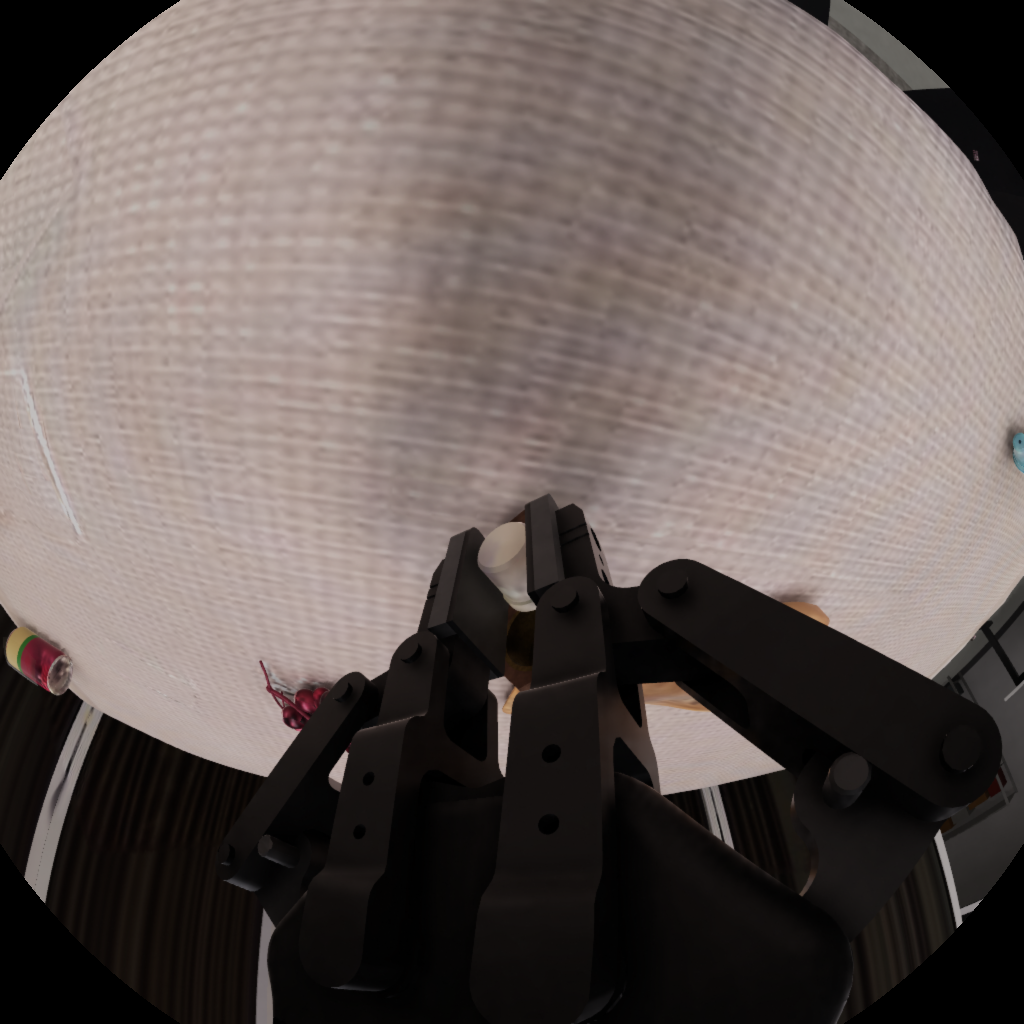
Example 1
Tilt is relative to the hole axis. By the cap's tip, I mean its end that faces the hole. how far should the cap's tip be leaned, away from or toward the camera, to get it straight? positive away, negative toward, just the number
-7.3°
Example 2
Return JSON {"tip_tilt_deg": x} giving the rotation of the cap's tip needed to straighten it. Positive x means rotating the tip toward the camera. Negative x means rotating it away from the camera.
{"tip_tilt_deg": 7.3}
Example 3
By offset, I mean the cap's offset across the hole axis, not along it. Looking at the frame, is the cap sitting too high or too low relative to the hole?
Too high
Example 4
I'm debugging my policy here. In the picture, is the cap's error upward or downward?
Upward
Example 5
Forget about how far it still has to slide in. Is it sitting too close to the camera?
Yes
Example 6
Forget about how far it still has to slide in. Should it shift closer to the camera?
No
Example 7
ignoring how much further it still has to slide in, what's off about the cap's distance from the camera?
it's too close
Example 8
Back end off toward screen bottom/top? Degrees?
Toward screen top, 10.1°
